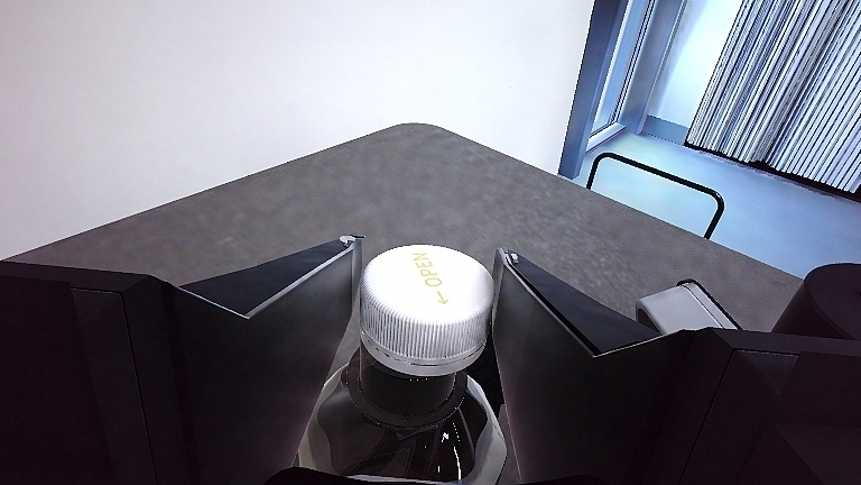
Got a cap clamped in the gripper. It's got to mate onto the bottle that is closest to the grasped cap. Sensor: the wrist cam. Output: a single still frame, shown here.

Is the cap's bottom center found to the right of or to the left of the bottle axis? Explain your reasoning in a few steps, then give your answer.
Bottom at (423, 329), bottle at (411, 338)
Gap along the axis ≈ 3.6 mm
Pushed straight on, it lands at (422, 340)
Its miss has a component of 11.3 px to the right
Scale that way ≈ 4.12 px/mm
Offset = 11.3 / 4.12 = 2.7 mm
Final answer: Right
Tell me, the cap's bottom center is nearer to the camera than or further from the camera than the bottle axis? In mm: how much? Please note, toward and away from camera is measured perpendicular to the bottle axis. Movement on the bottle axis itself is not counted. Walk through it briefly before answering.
Bottom at (423, 329), bottle at (411, 338)
Gap along the axis ≈ 3.6 mm
Pushed straight on, it lands at (422, 340)
Its miss has a component of 0.7 px nearer to the camera
Scale that way ≈ 3.13 px/mm
Offset = 0.7 / 3.13 = 0.2 mm
Final answer: Nearer, 0.2 mm
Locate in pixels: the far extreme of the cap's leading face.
(426, 292)
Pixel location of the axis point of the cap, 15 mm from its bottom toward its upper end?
(428, 277)
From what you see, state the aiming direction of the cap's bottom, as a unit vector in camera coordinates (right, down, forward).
[-0.08, 0.86, 0.50]
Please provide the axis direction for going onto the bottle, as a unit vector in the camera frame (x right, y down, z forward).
[-0.09, 0.80, 0.59]
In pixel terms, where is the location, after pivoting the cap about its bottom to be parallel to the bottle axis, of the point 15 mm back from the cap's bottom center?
(429, 282)
